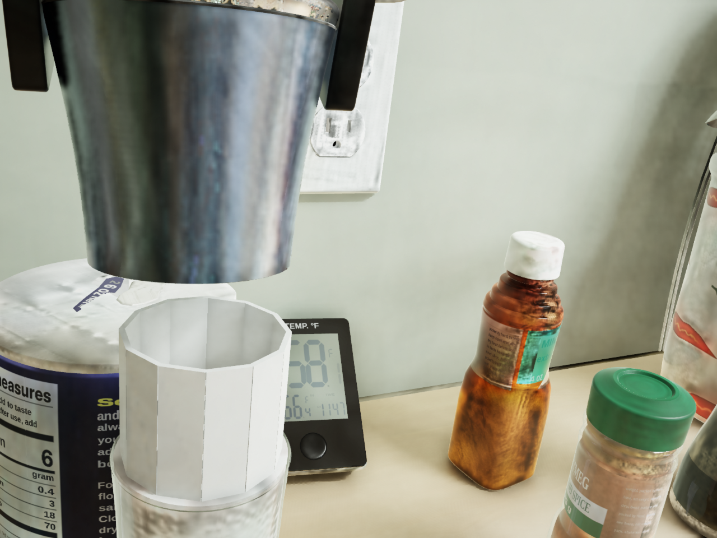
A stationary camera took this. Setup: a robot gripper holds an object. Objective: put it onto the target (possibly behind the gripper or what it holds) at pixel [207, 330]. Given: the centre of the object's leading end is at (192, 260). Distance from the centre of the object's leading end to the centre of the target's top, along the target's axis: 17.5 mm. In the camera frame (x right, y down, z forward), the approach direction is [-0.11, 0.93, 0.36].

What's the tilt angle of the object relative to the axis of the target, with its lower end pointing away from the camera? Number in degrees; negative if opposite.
-9
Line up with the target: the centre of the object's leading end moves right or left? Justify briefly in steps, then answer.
Lower end at (192, 260), target at (207, 330)
Gap along the axis ≈ 17.5 mm
Pushed straight on, it lands at (190, 325)
Its miss has a component of 17.2 px left
Scale that way ≈ 4.11 px/mm
Offset = 17.2 / 4.11 = 4.2 mm
=> Right
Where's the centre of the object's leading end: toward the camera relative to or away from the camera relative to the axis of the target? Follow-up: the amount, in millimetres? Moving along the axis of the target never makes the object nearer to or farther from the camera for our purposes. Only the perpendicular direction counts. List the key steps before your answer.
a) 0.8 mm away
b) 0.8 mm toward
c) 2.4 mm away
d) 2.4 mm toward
Lower end at (192, 260), target at (207, 330)
Gap along the axis ≈ 17.5 mm
Pushed straight on, it lands at (190, 325)
Its miss has a component of 4.3 px away from the camera
Scale that way ≈ 1.79 px/mm
Offset = 4.3 / 1.79 = 2.4 mm
=> c
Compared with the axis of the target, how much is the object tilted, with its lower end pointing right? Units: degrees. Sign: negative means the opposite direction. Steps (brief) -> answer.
Lower end at (192, 260)
50 mm back along its center line: (194, 44)
If it were straight, that would be at (198, 45)
The difference has a component of 4.1 px left
At about 4.64 px/mm, that's 4.1 / 4.64 = 0.9 mm
Its top leans asin(0.9 / 50) = 1° that way, so its lower end points right
=> 1
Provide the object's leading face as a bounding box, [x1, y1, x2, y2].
[87, 241, 290, 284]
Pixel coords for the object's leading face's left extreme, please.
(88, 258)
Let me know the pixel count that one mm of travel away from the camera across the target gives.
1.8
